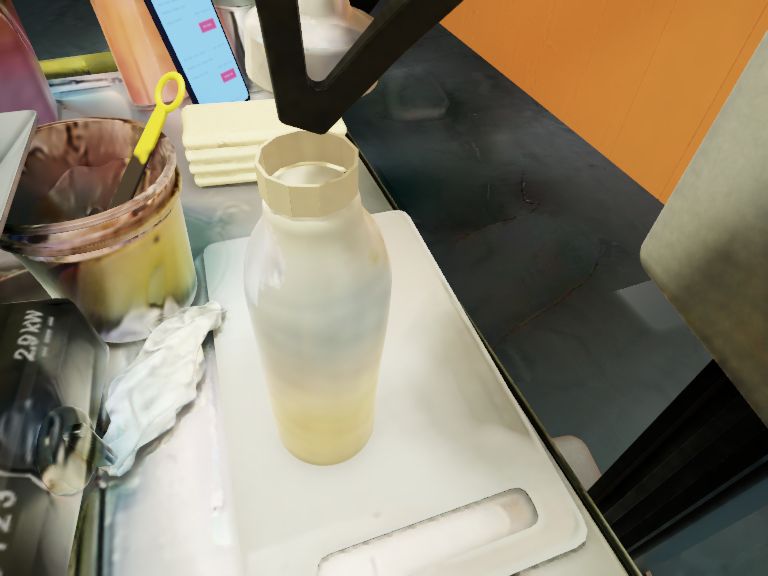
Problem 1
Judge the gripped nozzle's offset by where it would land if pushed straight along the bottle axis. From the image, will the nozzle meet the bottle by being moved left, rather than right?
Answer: Yes
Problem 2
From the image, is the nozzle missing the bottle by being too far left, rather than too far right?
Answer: No
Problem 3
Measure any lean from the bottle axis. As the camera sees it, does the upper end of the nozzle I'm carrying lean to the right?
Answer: Yes
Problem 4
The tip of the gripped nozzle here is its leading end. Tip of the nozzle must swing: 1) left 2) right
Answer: 2
